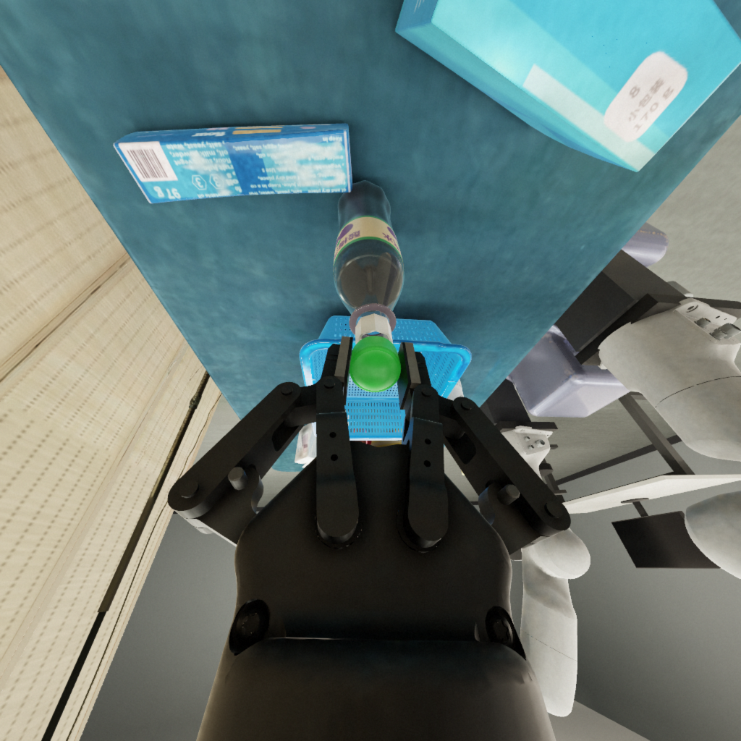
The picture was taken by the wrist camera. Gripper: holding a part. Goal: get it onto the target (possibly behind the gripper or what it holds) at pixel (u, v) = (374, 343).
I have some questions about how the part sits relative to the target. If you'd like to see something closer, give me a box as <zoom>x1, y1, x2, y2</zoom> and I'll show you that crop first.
<zoom>330, 300, 440, 410</zoom>
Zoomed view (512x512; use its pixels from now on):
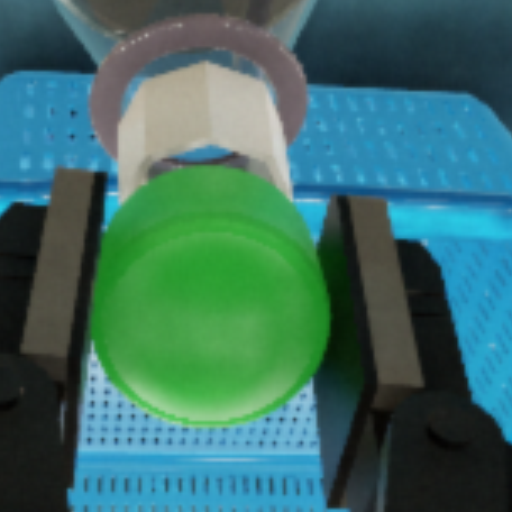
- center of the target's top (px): [206, 201]
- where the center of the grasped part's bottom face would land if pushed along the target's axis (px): [202, 210]
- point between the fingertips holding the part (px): [211, 266]
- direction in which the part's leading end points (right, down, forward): [-0.01, -0.45, 0.90]
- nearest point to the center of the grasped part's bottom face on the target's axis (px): [210, 261]
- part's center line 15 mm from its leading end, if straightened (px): [213, 355]
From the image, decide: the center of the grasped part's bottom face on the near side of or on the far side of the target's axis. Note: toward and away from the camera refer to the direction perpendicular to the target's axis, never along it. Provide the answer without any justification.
far side
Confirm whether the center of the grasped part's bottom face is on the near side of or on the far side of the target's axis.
far side
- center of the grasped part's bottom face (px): [207, 269]
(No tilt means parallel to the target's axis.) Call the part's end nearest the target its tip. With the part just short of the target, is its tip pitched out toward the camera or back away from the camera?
Back away from the camera
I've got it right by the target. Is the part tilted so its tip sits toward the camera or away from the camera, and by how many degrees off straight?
Tip away from the camera, 26°
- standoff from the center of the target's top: 11.5 mm
